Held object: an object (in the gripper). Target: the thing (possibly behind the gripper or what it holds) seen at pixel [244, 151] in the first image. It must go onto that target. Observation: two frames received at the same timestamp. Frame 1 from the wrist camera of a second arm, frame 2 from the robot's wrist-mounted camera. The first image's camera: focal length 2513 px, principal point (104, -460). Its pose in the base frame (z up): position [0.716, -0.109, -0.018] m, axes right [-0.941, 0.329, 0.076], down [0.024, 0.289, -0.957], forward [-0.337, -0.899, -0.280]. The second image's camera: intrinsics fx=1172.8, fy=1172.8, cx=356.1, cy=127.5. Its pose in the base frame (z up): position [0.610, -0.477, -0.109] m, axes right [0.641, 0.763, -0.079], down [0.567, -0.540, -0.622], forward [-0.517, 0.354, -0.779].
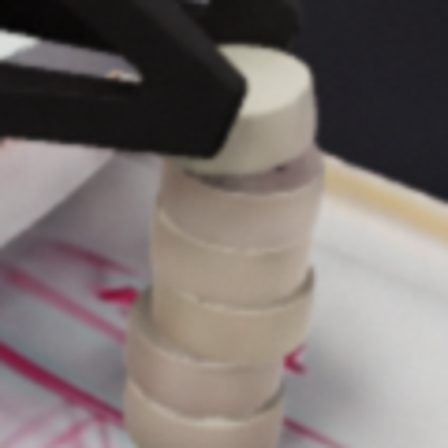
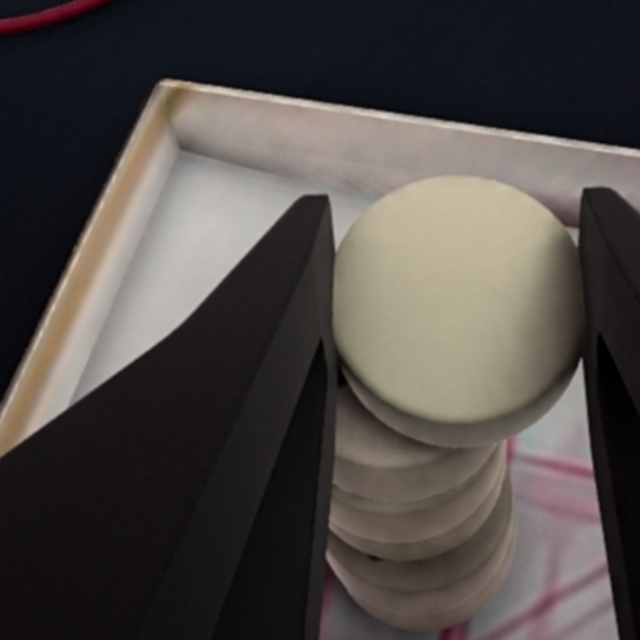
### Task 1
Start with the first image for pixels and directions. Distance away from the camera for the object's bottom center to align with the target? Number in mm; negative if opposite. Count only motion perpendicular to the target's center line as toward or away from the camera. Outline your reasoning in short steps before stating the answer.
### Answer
The first image: bottom at (232, 138), target at (244, 151)
The second image: bottom at (457, 326), target at (393, 353)
Let g be the gap along the axis, d the offset away from the first image's camera, and s the offset to the right in the first image
s ≈ -2.0 mm
In the first image it looks 1.8 mm out along the axis: 0.87 g + 0.49 d = 1.8
In the second image it looks 7.2 mm across the axis (right is positive): -0.98 d - 0.17 s = 7.2
Solving: g = 6.0 mm, d = -7.0 mm
=> 7.0

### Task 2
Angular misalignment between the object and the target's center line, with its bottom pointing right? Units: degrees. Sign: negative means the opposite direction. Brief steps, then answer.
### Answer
Bottom at (232, 138)
10 mm back along its center line: (228, 81)
If it were straight, that would be at (238, 83)
The difference has a component of 10.0 px left
At about 6.32 px/mm, that's 10.0 / 6.32 = 1.6 mm
Its top leans asin(1.6 / 10) = 9° that way, so its bottom points right
=> 9

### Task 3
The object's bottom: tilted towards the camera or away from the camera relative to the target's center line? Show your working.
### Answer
If it were straight, the object would be seen about 61° from end-on
It's seen about 64° from end-on
Its top leans 64 - 61 = 3° away from the camera, so its bottom points towards the camera
=> towards
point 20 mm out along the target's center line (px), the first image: (255, 42)
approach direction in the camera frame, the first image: [-0.08, 0.96, 0.28]
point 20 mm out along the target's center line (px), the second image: (382, 257)
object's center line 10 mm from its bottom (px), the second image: (456, 292)
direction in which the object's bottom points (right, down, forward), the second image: [0.08, 0.48, 0.87]
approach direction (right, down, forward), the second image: [0.08, 0.62, 0.78]
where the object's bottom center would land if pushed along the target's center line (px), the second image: (458, 352)
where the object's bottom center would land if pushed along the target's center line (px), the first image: (229, 171)

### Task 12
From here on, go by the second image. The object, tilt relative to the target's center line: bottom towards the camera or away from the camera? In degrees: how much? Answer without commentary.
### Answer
10° away
